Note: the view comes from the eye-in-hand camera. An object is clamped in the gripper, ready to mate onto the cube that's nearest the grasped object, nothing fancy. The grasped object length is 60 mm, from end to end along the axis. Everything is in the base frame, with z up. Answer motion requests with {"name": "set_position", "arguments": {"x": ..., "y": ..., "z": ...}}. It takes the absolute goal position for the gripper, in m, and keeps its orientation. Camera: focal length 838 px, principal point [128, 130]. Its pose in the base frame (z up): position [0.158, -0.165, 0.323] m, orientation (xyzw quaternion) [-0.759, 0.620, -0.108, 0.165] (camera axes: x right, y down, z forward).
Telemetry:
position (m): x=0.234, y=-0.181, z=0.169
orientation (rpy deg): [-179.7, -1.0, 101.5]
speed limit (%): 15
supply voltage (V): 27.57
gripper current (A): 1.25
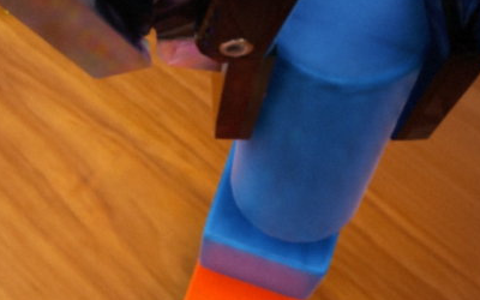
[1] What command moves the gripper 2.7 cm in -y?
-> {"name": "set_position", "arguments": {"x": 0.234, "y": -0.208, "z": 0.169}}
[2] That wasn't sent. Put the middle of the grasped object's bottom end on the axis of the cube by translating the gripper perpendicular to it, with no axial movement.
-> {"name": "set_position", "arguments": {"x": 0.231, "y": -0.179, "z": 0.169}}
